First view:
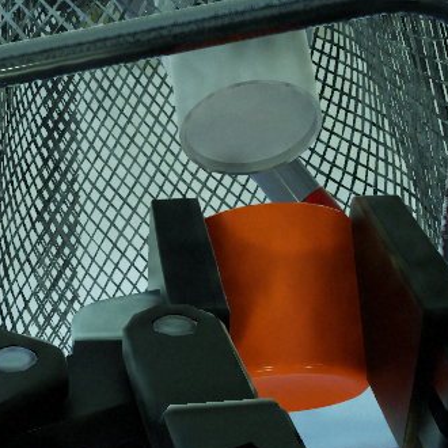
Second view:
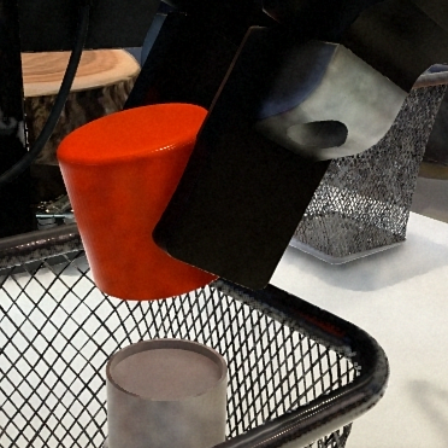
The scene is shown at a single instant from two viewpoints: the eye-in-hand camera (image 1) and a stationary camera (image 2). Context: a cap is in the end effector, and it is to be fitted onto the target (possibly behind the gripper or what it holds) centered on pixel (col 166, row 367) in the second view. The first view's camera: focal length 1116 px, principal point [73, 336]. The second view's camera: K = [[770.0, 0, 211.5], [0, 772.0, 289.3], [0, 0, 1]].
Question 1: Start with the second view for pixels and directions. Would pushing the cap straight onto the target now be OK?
Not yet. Swing the cap's rear end 13° to the right and 5° further from the camera, pivoting on its leading end. Then push it straight on.
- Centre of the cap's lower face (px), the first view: [265, 237]
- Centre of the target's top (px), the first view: [250, 130]
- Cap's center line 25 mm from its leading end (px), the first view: [279, 393]
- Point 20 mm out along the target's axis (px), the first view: [267, 227]
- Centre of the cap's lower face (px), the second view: [166, 261]
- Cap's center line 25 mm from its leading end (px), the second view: [133, 130]
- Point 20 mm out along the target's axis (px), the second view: [167, 272]
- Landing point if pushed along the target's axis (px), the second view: [166, 365]
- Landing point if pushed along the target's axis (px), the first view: [247, 130]
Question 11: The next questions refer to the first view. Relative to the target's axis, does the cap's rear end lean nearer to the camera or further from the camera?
Further
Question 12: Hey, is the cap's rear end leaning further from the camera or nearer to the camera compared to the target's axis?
Further
